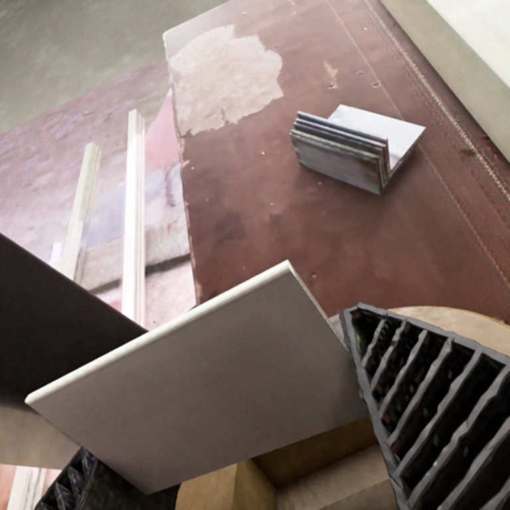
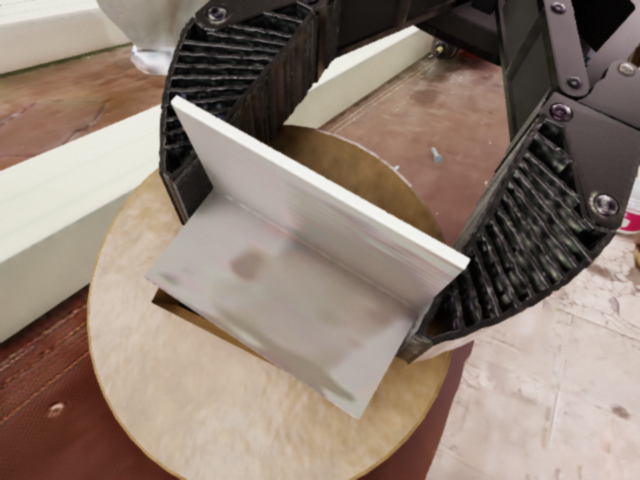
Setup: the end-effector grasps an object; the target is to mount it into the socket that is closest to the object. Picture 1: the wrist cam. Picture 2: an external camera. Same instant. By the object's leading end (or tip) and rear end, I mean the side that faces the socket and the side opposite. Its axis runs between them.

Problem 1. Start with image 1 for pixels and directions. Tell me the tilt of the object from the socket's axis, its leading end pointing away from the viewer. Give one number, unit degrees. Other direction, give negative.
9

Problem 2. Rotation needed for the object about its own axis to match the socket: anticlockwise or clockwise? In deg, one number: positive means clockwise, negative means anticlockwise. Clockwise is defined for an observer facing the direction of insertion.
-6

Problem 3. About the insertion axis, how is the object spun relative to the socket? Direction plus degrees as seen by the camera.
CW 6°
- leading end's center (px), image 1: (257, 399)
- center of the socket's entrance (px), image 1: (331, 443)
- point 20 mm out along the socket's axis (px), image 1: (288, 386)
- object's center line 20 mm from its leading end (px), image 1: (206, 343)
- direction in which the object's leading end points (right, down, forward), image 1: [0.54, 0.74, 0.40]
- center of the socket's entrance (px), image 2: (267, 298)
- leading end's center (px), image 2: (282, 292)
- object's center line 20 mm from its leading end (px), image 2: (274, 267)
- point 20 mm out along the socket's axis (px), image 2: (253, 293)
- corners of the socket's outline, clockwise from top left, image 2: (202, 206), (387, 293), (339, 399), (151, 302)
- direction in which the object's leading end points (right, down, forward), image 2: [0.00, 0.34, 0.94]
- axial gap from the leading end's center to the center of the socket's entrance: 22.9 mm
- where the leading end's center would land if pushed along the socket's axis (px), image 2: (294, 298)
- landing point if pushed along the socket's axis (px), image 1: (309, 464)

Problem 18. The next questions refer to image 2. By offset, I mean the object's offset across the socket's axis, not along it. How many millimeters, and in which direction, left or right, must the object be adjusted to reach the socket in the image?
7.6 mm, left
